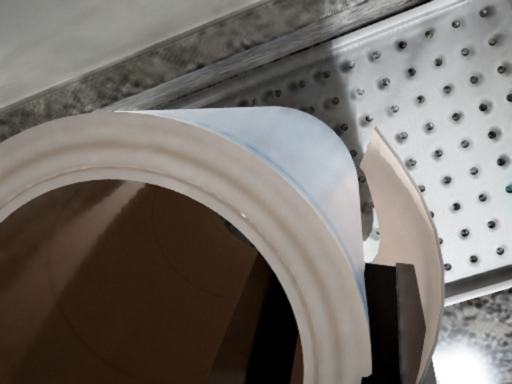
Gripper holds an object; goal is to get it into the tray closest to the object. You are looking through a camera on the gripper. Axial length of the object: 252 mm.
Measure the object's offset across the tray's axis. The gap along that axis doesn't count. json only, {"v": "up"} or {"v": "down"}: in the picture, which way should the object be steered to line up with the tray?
{"v": "down"}
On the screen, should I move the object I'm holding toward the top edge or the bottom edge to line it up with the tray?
bottom
